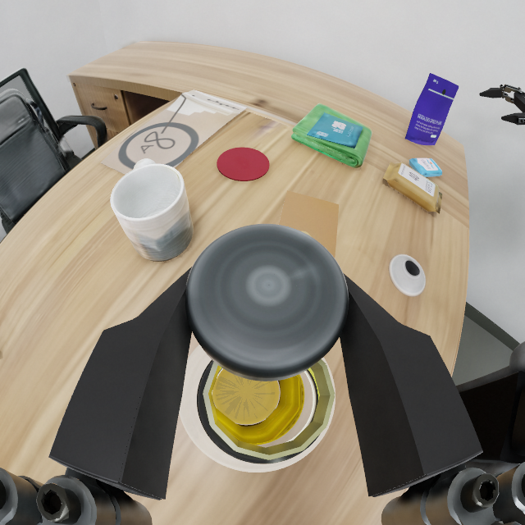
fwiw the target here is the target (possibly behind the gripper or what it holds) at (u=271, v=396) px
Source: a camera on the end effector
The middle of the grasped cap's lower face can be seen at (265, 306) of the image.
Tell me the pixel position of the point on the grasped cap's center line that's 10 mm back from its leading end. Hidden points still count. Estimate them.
(267, 291)
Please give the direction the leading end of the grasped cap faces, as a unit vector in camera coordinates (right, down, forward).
[-0.04, 0.51, 0.86]
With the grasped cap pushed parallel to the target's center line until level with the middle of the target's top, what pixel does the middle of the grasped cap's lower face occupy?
(264, 309)
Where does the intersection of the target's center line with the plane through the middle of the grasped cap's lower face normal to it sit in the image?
(272, 397)
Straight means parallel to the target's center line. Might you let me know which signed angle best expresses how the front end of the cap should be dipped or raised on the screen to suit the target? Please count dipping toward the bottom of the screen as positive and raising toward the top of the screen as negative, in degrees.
-2°
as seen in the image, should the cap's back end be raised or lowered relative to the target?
it should be lowered.
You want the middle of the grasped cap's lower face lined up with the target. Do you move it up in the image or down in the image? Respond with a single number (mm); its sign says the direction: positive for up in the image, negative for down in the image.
-24.4
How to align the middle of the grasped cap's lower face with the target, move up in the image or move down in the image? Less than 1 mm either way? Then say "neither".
Down
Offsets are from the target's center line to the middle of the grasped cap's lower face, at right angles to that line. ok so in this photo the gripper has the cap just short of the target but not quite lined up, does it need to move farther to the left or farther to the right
farther to the right
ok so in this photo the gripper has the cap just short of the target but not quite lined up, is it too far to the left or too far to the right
too far to the left
